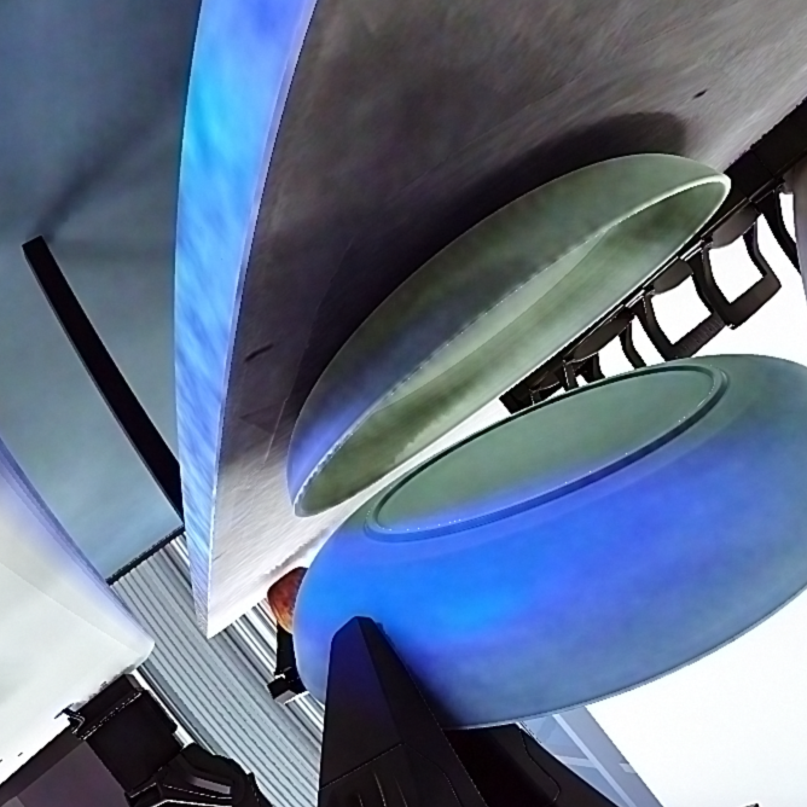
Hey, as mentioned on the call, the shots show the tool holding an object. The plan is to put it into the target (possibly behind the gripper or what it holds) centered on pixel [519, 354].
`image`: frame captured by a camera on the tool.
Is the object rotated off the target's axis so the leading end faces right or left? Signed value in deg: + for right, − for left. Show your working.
Leading end at [538, 435]
20 mm back along its center line: [562, 491]
If it were straight, that would be at [576, 486]
The difference has a component of 15.1 px left
At about 3.13 px/mm, that's 15.1 / 3.13 = 4.8 mm
Its tail end leans asin(4.8 / 20) = 14° that way, so its leading end points right
Final answer: 14
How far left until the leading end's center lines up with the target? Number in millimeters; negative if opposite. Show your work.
Leading end at [538, 435], target at [519, 354]
Gap along the axis ≈ 27.6 mm
Pushed straight in, it lands at [484, 366]
Its miss has a component of 33.7 px left
Scale that way ≈ 2.92 px/mm
Offset = 33.7 / 2.92 = 11.5 mm
Final answer: -11.5
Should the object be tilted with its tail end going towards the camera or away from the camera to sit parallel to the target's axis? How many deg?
11° towards
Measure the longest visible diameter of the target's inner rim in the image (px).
534
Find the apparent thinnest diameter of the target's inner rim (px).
73
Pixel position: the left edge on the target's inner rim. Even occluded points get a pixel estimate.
[326, 509]
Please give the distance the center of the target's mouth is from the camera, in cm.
22.2 cm
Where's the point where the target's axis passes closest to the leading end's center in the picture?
[565, 414]
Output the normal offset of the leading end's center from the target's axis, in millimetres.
34.6
